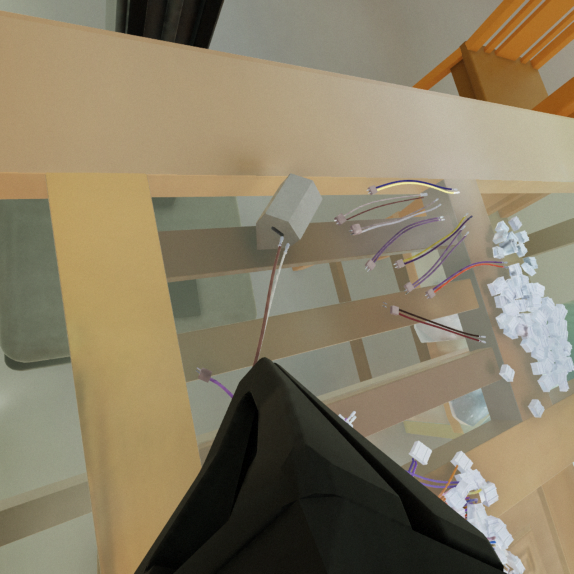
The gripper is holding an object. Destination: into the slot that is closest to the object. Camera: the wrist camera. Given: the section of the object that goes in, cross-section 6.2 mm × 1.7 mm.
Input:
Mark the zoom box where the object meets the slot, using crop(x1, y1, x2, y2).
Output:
crop(240, 200, 340, 300)
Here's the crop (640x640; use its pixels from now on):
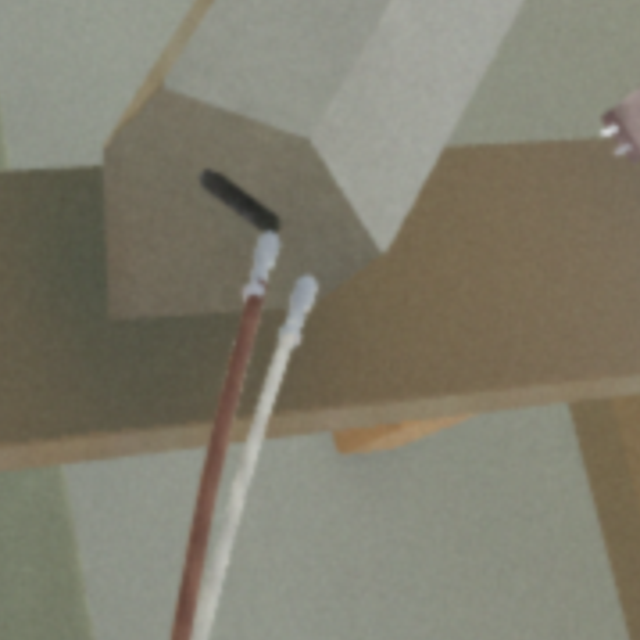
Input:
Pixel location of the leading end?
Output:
(289, 257)
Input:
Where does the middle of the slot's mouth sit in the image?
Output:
(240, 201)
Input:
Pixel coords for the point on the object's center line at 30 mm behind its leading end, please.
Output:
(213, 542)
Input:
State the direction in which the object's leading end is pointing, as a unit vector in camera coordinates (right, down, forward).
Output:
[0.17, -0.73, 0.66]
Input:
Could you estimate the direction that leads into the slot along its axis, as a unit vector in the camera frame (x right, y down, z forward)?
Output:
[0.42, -0.79, 0.44]
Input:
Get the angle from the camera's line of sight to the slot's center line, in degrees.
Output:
57 deg
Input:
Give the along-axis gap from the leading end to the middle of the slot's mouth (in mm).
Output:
3.7 mm
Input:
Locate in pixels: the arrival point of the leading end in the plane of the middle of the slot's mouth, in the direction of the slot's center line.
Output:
(310, 221)
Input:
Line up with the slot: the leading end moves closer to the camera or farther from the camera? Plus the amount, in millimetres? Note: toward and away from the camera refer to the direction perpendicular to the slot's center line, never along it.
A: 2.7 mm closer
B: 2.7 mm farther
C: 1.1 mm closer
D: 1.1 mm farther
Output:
B
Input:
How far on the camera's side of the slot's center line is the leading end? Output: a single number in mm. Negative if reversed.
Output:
+2.7
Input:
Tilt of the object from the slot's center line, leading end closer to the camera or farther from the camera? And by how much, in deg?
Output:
farther, 17 deg
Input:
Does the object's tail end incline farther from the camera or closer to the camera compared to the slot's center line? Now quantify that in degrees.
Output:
closer, 17 deg
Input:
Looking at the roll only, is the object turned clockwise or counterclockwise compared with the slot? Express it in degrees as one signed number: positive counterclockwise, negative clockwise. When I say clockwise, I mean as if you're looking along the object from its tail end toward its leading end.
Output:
-17
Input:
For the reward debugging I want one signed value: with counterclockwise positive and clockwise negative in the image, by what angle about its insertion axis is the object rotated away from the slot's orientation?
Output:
-17°
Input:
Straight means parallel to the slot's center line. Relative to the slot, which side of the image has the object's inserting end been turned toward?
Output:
Left
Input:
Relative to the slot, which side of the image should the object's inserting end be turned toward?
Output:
Right
